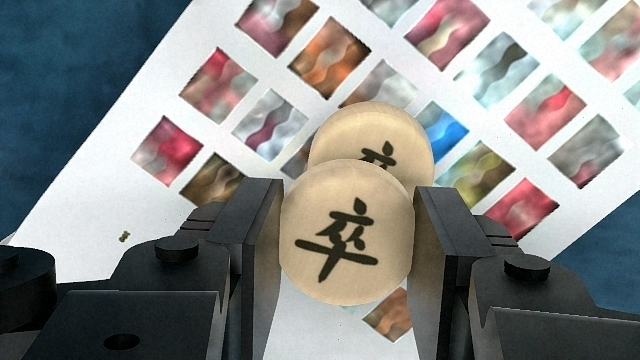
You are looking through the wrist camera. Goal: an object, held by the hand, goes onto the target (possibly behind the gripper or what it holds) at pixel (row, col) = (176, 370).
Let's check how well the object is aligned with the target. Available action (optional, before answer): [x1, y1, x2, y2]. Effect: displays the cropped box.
[190, 40, 480, 330]
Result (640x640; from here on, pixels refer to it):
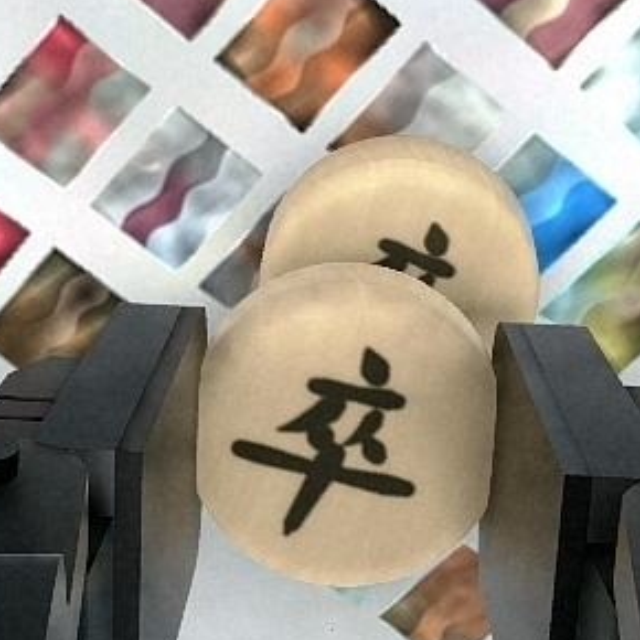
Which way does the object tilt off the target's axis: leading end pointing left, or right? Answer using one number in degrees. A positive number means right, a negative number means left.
-1
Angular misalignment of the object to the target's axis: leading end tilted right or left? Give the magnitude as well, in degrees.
1 degree left
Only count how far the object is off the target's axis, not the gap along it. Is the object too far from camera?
Yes
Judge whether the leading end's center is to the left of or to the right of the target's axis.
left
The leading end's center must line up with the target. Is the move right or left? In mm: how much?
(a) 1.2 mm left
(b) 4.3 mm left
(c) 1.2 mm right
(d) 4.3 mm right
d
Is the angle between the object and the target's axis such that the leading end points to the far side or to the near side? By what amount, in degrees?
10 degrees to the far side
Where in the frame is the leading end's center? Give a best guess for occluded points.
(345, 403)
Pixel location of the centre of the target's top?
(398, 300)
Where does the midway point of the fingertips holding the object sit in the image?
(344, 462)
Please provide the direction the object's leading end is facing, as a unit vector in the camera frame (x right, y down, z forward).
[0.04, -0.28, 0.96]
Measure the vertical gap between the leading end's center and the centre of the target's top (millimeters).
11.4
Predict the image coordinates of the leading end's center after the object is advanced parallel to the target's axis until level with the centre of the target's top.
(349, 341)
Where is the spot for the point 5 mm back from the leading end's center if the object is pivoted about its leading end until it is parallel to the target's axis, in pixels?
(343, 433)
